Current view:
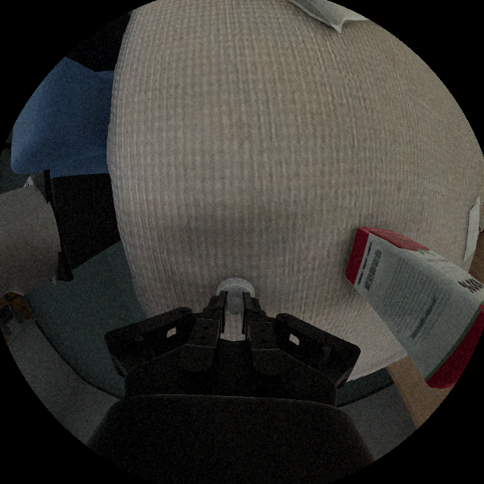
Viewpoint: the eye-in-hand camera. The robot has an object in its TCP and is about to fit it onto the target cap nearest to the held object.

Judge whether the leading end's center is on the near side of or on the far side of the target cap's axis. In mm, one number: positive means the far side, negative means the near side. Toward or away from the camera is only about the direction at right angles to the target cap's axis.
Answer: -0.1
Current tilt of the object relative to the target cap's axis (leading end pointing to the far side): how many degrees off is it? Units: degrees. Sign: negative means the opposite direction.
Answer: 8
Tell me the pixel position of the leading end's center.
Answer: (234, 303)
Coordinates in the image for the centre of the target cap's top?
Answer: (235, 300)
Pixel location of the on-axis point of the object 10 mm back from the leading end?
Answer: (234, 309)
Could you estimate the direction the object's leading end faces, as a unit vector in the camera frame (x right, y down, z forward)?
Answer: [0.00, -0.19, 0.98]
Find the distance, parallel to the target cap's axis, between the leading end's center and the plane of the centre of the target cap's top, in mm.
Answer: 4.4 mm
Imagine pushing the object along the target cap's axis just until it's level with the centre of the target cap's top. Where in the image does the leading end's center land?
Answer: (234, 300)
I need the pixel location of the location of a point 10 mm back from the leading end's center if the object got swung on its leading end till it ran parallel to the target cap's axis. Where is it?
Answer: (234, 310)
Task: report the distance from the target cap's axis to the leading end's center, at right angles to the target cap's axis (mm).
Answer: 0.1 mm
